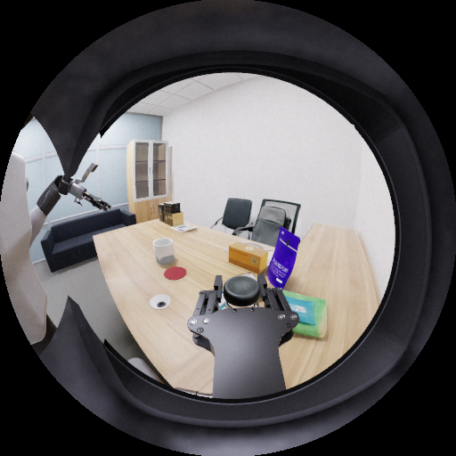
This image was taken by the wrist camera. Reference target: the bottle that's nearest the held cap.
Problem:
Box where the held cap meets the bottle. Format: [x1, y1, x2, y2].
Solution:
[200, 250, 300, 350]
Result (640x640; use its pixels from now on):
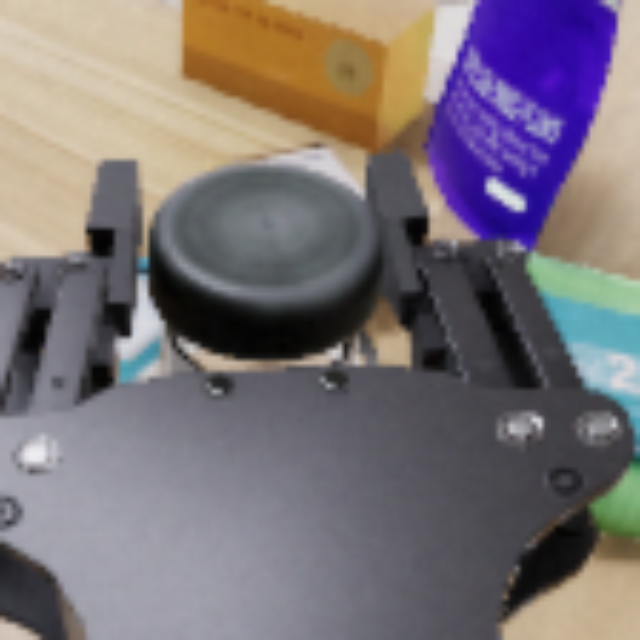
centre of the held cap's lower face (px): (263,279)
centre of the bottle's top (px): (262,318)
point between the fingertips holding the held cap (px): (254,198)
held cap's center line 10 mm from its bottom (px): (267,237)
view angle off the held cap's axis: 47 degrees
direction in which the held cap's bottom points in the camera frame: [-0.01, 0.94, 0.34]
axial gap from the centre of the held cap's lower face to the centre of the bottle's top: 8.5 mm
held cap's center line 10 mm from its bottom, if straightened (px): (267,236)
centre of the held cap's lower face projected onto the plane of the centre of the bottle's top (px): (261,312)
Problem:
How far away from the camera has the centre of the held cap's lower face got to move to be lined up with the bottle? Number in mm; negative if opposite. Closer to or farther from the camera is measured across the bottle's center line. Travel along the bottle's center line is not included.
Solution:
-1.5
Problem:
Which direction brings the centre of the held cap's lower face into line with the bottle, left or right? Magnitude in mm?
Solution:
0.3 mm right
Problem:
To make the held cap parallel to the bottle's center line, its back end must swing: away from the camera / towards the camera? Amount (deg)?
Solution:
2 degrees away
